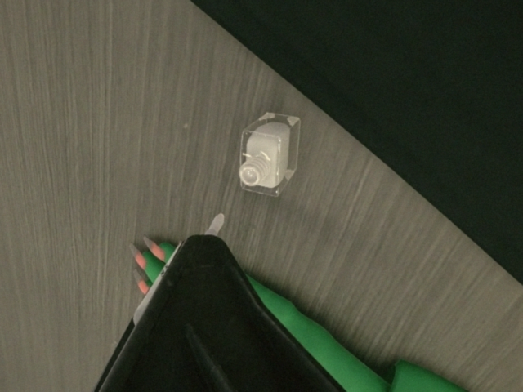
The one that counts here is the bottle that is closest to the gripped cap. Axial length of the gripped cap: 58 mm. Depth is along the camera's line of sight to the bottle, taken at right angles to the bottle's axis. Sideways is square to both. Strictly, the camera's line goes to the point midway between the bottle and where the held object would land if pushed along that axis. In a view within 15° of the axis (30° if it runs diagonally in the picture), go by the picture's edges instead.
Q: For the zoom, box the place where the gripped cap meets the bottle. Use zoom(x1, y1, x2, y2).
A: zoom(170, 140, 290, 260)
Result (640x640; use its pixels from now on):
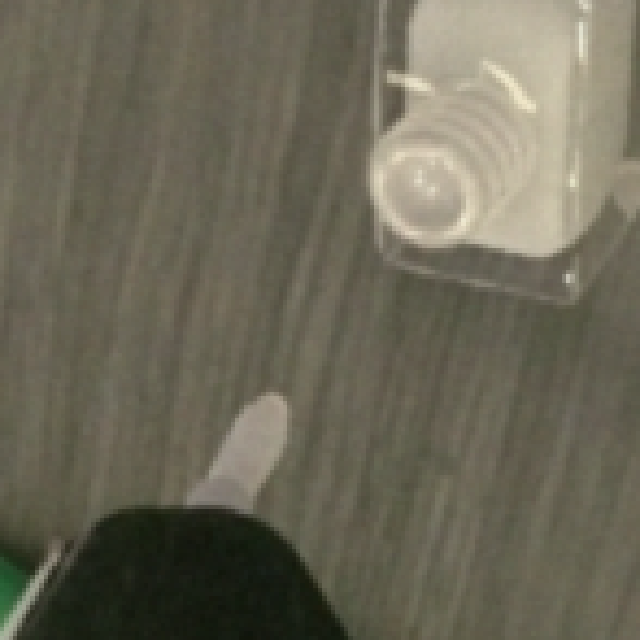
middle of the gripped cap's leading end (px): [275, 407]
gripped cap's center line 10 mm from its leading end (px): [232, 484]
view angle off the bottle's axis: 35.2°
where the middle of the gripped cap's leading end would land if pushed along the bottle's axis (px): [442, 225]
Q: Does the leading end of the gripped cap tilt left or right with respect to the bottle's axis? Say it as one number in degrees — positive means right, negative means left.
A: -8.1
